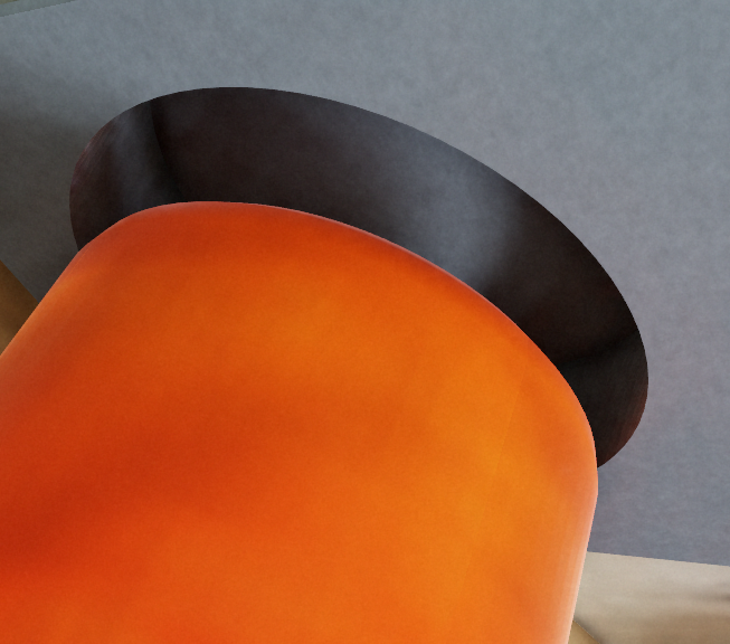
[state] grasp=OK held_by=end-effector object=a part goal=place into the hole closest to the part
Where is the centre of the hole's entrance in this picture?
(344, 324)

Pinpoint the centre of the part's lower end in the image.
(338, 372)

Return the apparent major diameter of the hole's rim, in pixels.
619 px

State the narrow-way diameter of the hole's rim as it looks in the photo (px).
342 px

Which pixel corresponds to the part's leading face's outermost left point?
(107, 266)

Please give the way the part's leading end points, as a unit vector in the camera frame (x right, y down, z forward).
[0.36, -0.77, 0.53]

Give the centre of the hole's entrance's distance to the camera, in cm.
13.5 cm

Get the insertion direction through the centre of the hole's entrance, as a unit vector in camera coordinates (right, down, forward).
[0.35, -0.76, 0.54]

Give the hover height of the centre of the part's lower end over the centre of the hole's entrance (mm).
1.7 mm

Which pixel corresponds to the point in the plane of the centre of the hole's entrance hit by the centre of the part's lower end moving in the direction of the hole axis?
(343, 360)

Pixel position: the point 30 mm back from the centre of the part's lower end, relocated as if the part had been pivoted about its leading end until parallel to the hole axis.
(236, 599)

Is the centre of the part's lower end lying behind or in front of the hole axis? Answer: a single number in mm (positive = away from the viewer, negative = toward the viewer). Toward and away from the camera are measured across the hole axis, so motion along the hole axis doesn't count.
7.4

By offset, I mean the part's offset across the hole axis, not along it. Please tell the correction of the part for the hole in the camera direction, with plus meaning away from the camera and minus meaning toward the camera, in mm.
-7.4 mm

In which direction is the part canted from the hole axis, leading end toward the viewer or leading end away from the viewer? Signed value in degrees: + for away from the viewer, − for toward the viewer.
-0.9

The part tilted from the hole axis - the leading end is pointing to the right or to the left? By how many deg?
Right, 0.3°

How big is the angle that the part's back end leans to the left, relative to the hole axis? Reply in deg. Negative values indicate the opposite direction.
0.3
